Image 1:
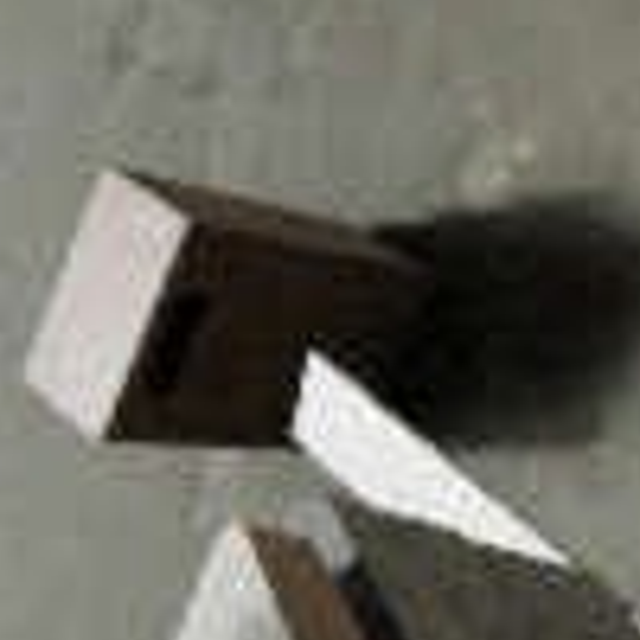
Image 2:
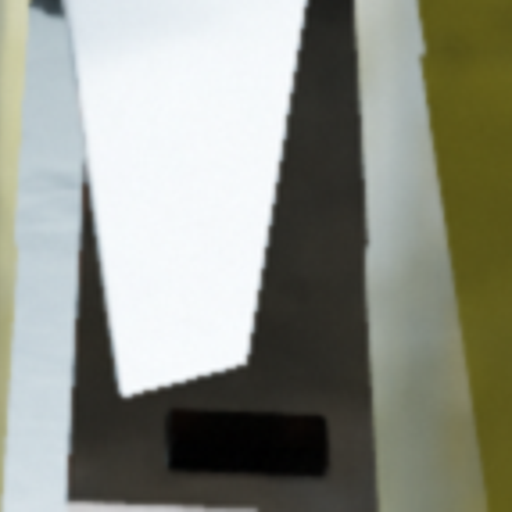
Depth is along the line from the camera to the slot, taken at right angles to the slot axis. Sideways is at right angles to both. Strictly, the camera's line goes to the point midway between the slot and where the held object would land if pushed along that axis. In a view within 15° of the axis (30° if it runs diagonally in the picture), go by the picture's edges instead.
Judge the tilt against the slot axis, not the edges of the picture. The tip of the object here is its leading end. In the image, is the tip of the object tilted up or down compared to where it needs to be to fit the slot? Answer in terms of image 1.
up

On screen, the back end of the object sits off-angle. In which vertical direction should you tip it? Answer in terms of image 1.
Up

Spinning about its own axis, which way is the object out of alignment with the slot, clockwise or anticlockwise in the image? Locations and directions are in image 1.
It's out anticlockwise.

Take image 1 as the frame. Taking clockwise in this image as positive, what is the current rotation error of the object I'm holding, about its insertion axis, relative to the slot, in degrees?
-17°

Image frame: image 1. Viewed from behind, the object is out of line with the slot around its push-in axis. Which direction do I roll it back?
Clockwise

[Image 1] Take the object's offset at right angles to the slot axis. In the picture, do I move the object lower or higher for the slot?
Move it lower in the picture.

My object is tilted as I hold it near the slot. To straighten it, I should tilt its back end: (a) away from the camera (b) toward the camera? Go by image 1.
a

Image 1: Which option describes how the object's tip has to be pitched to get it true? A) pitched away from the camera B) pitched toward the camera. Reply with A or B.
B
